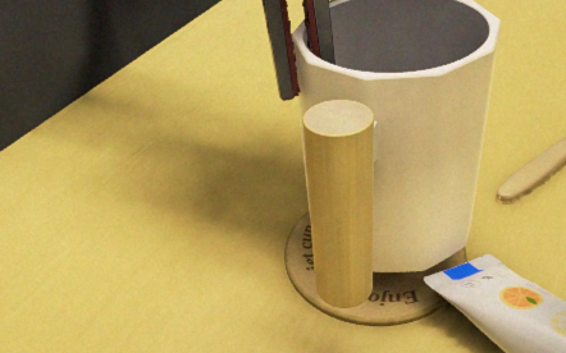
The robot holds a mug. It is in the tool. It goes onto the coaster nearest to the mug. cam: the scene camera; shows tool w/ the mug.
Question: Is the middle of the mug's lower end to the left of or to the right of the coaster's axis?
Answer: right
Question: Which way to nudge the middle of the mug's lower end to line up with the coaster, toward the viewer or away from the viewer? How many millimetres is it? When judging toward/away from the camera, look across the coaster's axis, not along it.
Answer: 1.6 mm toward
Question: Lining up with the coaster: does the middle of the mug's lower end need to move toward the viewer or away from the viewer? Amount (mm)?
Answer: 1.6 mm toward
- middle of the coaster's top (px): [373, 247]
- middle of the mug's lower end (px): [389, 213]
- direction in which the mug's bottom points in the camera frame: [0.12, 0.77, 0.63]
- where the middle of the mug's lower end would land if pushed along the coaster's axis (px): [388, 246]
